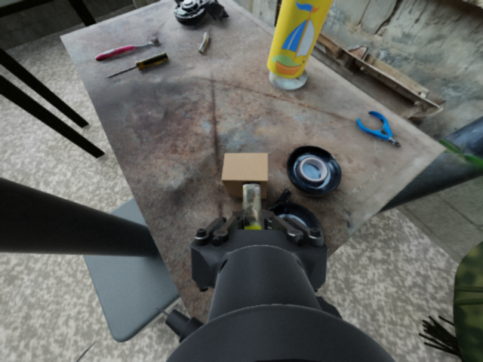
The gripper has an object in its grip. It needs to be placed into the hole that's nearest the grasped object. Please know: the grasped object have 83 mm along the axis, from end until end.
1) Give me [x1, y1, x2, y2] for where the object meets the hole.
[210, 150, 310, 250]
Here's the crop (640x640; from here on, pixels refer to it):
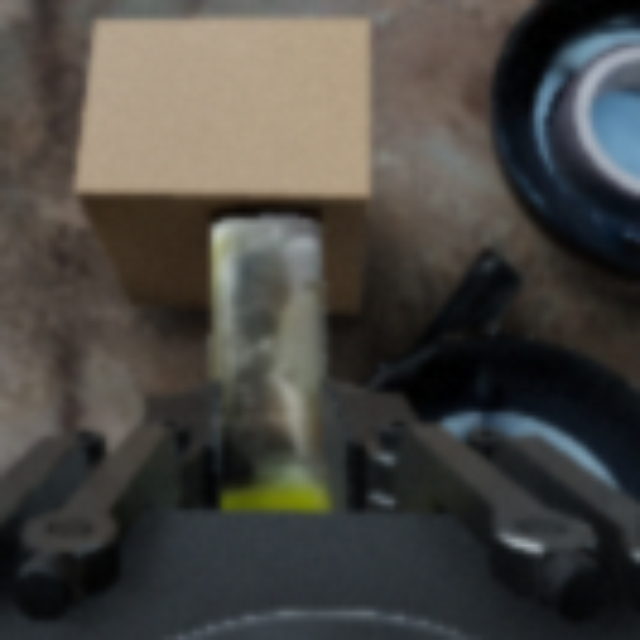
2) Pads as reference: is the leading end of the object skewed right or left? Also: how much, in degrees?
0°
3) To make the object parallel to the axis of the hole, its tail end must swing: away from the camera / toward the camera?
away
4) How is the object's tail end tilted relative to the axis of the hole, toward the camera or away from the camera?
toward
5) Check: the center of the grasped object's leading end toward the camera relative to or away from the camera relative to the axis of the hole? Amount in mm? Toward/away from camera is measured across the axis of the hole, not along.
Hard to tell from this view: probably between 11 mm toward and 1 mm away. A closer look or another angle would help.
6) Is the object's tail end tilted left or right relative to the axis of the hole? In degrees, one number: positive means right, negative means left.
4
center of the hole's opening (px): [265, 218]
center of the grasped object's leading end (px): [264, 227]
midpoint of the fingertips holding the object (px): [268, 392]
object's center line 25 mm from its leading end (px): [268, 328]
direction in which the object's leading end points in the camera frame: [0.00, -0.85, 0.52]
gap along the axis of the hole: 4 mm
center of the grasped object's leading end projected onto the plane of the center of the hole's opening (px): [265, 211]
